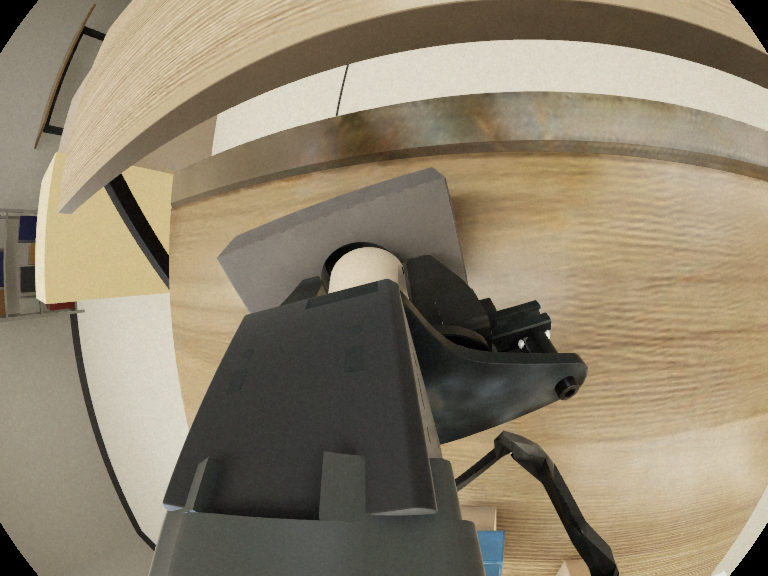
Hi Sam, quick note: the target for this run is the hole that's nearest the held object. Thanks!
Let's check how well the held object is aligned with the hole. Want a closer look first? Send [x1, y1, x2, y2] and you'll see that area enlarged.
[300, 180, 480, 360]
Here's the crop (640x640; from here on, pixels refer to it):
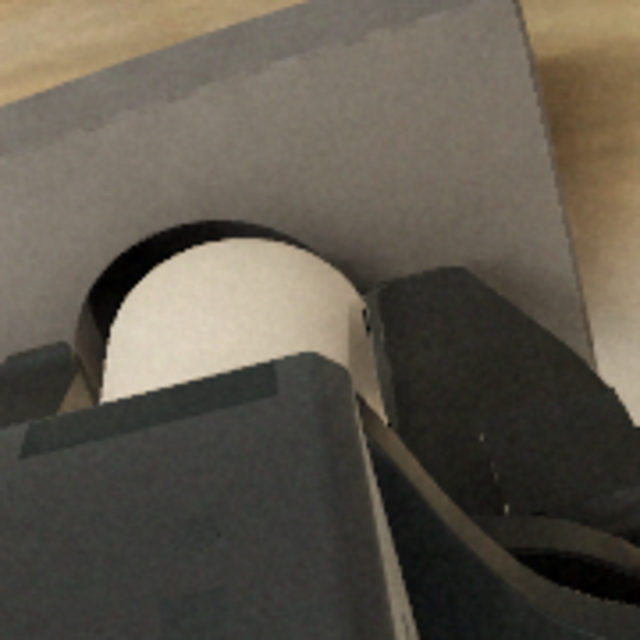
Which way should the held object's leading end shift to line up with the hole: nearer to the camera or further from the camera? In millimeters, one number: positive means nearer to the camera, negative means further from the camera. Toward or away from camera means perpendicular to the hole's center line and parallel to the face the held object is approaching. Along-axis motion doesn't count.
-0.1
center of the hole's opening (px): (217, 350)
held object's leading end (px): (242, 356)
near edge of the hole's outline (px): (213, 217)
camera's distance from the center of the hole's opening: 12.7 cm
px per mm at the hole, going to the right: 8.7
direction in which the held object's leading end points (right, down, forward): [-0.07, -0.53, 0.84]
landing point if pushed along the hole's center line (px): (241, 348)
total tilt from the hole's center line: 1°
